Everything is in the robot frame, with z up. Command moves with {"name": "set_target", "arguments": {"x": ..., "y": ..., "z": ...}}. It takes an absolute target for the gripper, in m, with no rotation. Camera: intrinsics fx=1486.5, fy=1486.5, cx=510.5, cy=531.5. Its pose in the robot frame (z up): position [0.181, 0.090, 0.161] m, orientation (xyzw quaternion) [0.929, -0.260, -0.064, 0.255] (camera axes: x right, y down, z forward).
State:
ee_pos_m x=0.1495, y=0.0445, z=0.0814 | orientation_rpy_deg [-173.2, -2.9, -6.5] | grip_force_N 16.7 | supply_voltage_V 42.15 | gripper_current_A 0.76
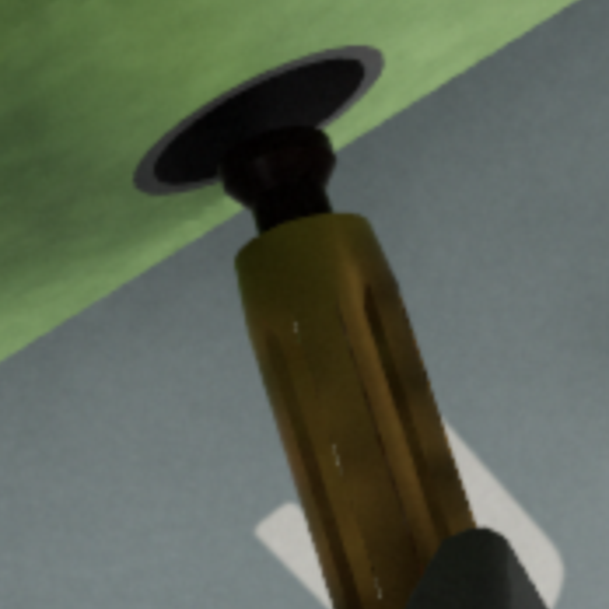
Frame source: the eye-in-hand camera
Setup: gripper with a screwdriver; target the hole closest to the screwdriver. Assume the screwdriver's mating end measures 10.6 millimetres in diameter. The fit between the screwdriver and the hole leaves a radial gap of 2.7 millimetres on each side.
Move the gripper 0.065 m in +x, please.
{"name": "set_target", "arguments": {"x": 0.2145, "y": 0.0445, "z": 0.0814}}

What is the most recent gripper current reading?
0.76 A
